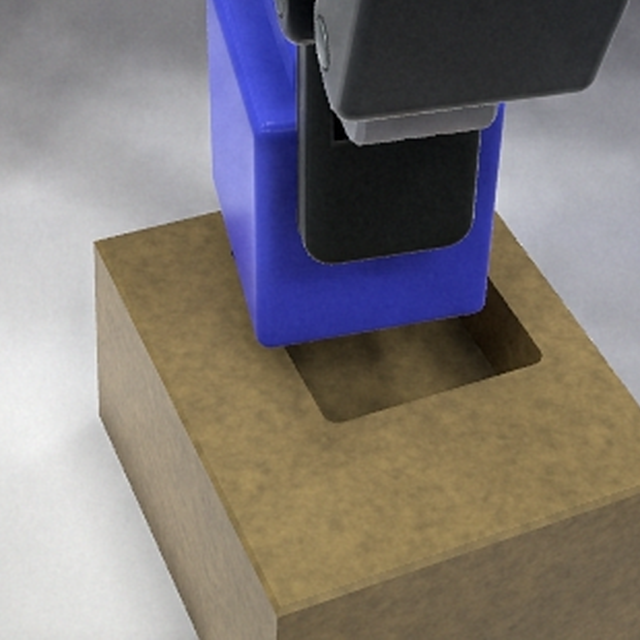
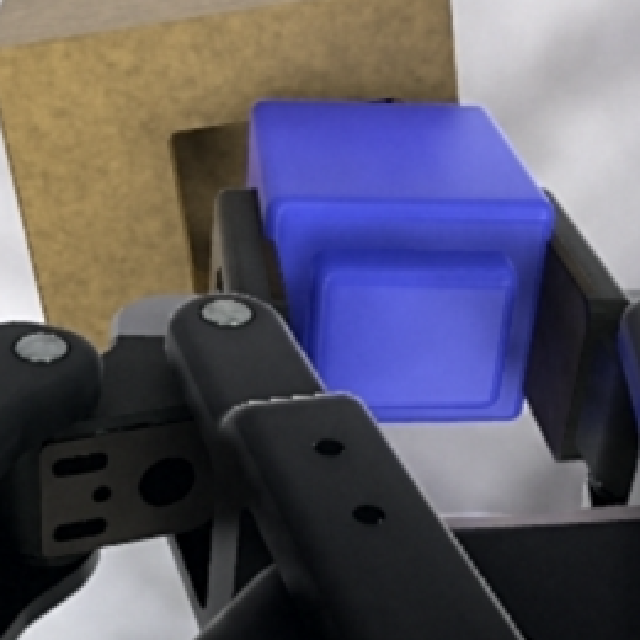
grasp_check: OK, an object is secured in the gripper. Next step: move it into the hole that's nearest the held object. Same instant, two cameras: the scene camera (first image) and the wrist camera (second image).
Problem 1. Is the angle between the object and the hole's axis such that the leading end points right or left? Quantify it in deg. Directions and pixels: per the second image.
1 deg right
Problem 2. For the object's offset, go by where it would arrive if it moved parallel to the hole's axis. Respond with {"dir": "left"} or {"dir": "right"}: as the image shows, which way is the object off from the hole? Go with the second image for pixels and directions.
{"dir": "right"}
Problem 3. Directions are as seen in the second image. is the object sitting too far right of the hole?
yes
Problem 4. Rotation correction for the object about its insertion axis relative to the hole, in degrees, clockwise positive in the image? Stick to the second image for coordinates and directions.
-10
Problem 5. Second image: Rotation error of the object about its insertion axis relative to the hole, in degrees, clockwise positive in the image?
+10
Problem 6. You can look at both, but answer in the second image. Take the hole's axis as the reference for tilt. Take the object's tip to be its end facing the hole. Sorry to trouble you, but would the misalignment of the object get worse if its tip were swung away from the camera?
Yes
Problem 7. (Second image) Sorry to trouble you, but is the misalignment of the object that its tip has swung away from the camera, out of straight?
Yes
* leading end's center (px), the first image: x=344, y=245
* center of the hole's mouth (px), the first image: x=384, y=302
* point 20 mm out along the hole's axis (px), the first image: x=395, y=195
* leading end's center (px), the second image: x=362, y=198
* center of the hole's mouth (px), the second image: x=299, y=210
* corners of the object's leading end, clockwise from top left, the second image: x=251, y=96, x=487, y=102, x=464, y=291, x=241, y=289
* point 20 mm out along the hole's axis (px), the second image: x=314, y=273
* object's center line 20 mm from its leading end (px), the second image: x=382, y=254
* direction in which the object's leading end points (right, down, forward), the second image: [0.02, -0.31, 0.95]
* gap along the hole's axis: 3 mm
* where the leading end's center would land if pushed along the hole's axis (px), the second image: x=359, y=189
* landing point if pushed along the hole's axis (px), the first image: x=343, y=261
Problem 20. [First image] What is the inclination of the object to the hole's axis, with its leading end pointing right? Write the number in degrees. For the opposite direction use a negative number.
+2
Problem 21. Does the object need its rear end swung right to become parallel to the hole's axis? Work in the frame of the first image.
yes
